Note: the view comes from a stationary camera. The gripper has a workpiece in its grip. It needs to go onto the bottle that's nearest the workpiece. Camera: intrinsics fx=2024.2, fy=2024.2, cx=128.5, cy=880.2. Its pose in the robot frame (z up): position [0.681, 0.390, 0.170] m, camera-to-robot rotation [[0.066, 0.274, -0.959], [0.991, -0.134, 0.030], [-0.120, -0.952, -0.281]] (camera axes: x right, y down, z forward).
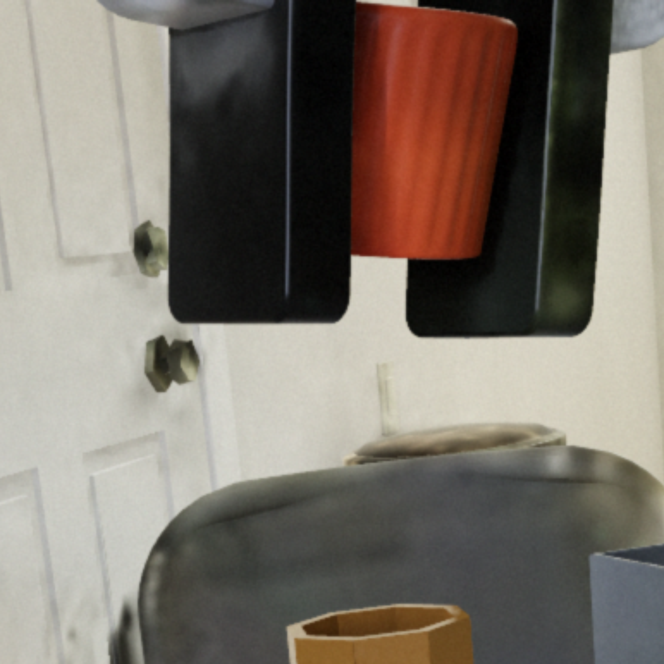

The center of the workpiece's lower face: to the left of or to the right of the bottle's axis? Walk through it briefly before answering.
Leading end at (359, 247), bottle at (377, 621)
Gap along the axis ≈ 36.2 mm
Pushed straight on, it lands at (390, 616)
Its miss has a component of 14.0 px right
Scale that way ≈ 9.95 px/mm
Offset = 14.0 / 9.95 = 1.4 mm
So: Right
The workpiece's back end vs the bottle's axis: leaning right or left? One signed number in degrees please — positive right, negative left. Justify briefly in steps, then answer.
Leading end at (359, 247)
20 mm back along its center line: (380, 23)
If it were straight, that would be at (340, 26)
The difference has a component of 40.1 px right
At about 10.81 px/mm, that's 40.1 / 10.81 = 3.7 mm
Its back end leans asin(3.7 / 20) = 11° that way, so its leading end points left
So: 11
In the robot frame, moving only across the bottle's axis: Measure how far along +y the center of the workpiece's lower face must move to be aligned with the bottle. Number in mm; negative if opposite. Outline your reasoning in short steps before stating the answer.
Move right ≈ -1.4 mm, along [0.17, 0.99, 0.00]
Move to the far side ≈ -2.2 mm, along [-0.99, 0.17, 0.00]
y: -1.4 × 0.99 + -2.2 × 0.17 = -1.8 mm
So: -1.8
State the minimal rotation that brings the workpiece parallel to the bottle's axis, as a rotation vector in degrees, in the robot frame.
[10, -6, 0]
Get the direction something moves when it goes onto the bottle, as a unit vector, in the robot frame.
[0.00, 0.00, -1.00]
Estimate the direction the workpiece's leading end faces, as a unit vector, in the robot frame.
[-0.11, -0.17, -0.98]
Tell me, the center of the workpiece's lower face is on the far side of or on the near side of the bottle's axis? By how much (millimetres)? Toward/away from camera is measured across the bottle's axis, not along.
2.2 mm to the far side
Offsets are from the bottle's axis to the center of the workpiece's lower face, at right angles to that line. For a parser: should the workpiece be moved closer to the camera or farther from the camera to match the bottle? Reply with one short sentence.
It should be moved closer to the camera.
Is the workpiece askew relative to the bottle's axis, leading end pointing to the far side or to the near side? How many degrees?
4° to the far side
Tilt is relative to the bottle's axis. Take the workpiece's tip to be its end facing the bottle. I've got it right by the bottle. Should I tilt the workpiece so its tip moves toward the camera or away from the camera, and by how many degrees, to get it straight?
Tip toward the camera, 4°
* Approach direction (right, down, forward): [0.12, 0.95, 0.28]
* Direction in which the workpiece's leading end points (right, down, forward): [-0.06, 0.93, 0.37]
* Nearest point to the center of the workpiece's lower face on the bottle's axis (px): (344, 248)
